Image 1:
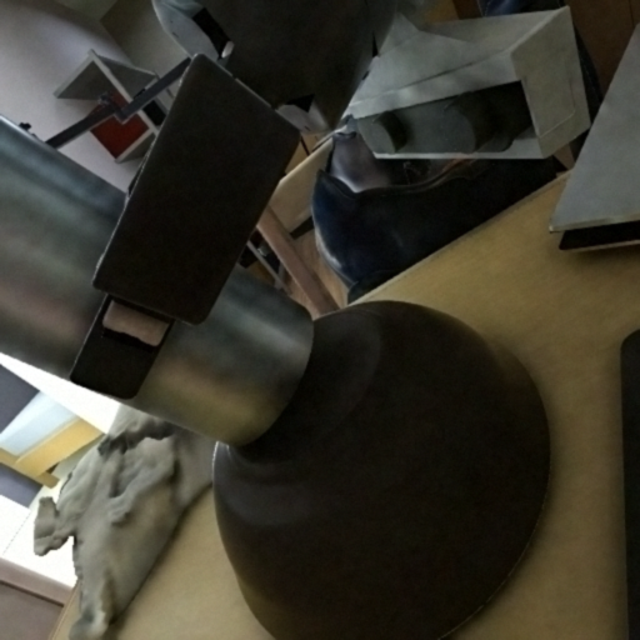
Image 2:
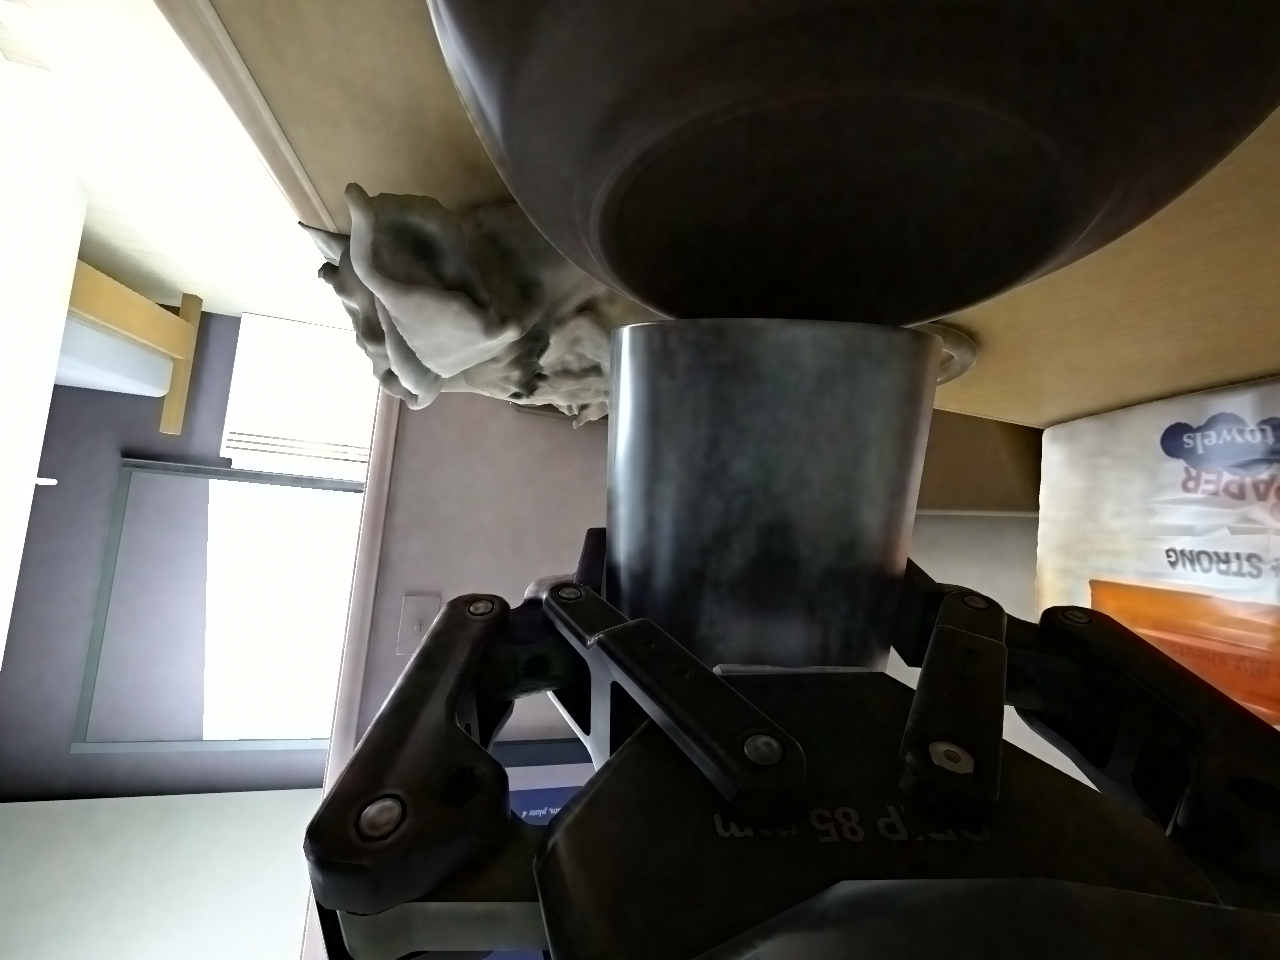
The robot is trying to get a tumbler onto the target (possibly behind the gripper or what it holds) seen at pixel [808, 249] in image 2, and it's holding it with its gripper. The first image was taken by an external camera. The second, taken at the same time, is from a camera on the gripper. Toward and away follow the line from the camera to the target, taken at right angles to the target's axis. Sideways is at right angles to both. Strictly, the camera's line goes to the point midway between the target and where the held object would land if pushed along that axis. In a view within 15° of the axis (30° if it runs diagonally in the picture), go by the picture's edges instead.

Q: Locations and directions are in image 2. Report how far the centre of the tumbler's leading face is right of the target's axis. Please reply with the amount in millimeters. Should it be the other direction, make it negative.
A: -8.5

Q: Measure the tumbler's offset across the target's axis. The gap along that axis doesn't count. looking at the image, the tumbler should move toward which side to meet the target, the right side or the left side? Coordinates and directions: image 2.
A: the right side

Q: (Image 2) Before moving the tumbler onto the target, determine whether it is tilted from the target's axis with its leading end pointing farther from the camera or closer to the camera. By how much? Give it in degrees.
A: Closer, 15.4°

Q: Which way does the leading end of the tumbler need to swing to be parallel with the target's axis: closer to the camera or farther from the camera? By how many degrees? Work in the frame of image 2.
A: Farther, 15.4°

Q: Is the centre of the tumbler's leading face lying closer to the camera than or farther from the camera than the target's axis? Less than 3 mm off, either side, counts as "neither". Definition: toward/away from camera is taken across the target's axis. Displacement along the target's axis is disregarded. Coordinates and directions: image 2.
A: Farther

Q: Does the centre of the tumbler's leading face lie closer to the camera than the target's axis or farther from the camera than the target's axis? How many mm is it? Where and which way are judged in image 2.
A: Farther, 11.9 mm

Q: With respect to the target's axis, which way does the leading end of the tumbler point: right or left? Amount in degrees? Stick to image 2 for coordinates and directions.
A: Right, 1.1°

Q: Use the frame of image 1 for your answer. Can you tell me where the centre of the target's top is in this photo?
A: [304, 379]

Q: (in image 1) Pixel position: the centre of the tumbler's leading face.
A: [263, 370]

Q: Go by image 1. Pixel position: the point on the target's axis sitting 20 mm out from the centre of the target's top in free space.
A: [282, 355]

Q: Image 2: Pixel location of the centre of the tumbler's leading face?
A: [765, 338]

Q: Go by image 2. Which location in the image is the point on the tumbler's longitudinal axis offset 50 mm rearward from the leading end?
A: [748, 523]

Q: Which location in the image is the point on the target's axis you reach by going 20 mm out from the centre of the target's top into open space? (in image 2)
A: [802, 331]

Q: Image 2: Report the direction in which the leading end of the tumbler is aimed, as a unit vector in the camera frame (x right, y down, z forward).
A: [0.05, -0.98, -0.19]

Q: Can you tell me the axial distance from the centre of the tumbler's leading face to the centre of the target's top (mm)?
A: 17.0 mm

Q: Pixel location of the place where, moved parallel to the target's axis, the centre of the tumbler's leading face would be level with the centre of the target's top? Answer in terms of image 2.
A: [770, 275]

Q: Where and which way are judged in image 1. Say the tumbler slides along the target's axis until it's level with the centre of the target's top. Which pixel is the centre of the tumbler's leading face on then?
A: [283, 390]
